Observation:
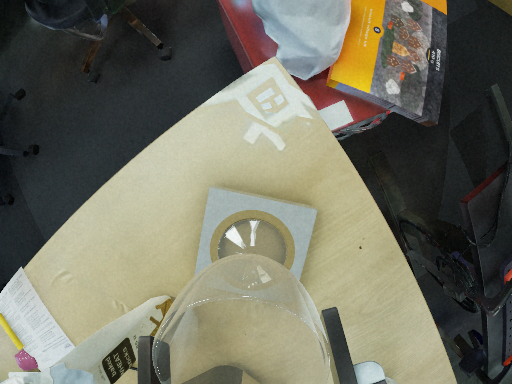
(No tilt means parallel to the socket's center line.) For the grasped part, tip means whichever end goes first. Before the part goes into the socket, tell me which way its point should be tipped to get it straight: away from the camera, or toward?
Toward

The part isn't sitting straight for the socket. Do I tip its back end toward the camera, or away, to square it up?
Away

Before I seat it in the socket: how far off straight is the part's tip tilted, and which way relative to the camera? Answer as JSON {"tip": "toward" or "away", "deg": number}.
{"tip": "away", "deg": 3.0}
